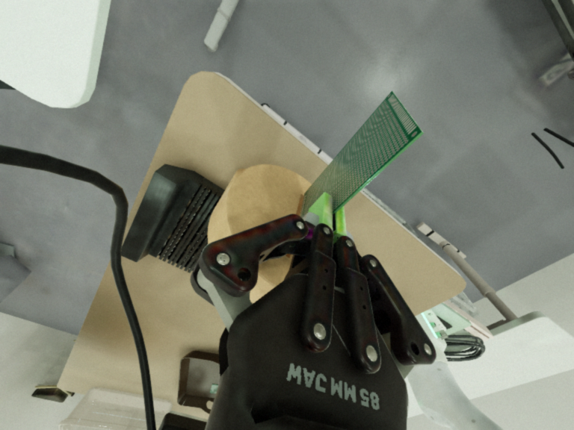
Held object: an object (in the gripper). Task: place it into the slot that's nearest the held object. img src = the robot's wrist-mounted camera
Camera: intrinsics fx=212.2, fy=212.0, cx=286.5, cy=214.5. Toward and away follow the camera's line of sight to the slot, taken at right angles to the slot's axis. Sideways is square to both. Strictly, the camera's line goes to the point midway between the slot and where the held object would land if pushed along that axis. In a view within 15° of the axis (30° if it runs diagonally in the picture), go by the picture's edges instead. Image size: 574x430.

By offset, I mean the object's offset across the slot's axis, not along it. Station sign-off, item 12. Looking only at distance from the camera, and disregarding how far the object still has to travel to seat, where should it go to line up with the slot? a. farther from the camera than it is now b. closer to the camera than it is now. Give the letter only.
b
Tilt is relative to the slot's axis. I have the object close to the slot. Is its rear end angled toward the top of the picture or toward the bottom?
Top
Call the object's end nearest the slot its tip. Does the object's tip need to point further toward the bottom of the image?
No
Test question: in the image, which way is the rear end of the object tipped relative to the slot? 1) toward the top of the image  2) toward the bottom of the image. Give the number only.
1
